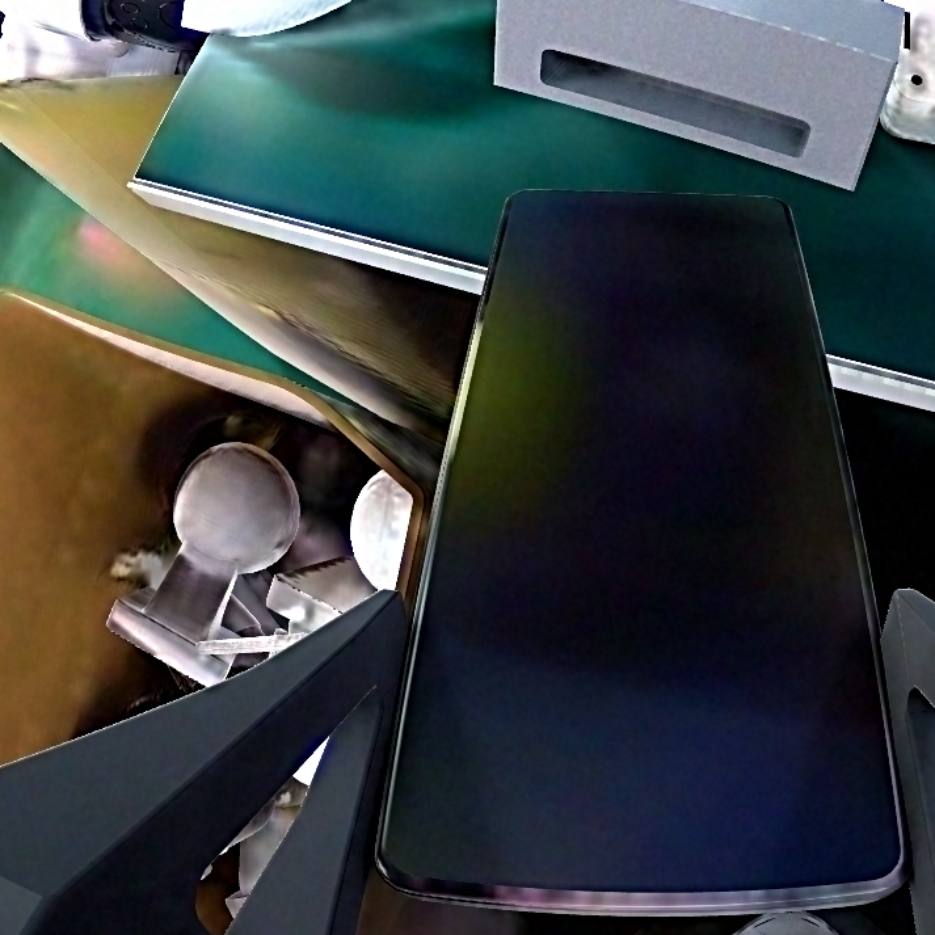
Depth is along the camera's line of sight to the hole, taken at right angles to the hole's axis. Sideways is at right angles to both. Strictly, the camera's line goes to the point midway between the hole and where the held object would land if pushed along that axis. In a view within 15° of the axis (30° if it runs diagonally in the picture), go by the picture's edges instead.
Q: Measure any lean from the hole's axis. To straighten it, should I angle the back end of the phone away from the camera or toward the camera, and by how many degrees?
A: Away from the camera, 9 degrees
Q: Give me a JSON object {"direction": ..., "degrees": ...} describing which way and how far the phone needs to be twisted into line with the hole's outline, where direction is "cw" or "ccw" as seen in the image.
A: {"direction": "cw", "degrees": 6}
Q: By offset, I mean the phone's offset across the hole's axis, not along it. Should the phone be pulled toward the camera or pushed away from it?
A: pulled
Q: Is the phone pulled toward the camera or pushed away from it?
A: pushed
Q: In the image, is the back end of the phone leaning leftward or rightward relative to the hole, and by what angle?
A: Rightward, 16°
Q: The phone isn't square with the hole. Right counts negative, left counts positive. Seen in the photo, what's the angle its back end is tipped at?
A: -16°
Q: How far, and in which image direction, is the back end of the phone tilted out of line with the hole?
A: 16° to the right
